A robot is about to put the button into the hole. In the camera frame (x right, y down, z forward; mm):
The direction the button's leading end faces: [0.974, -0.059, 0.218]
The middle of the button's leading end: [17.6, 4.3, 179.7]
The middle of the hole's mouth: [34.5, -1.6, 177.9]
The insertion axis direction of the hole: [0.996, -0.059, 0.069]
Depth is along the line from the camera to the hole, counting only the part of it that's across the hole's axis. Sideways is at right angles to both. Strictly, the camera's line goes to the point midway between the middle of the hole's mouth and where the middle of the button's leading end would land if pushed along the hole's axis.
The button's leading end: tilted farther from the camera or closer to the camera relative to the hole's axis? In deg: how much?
8.6 degrees farther
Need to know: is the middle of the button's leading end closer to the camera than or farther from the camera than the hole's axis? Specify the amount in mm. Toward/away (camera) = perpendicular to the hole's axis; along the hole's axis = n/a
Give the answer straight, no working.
3 mm farther
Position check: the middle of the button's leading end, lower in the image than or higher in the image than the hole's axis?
lower
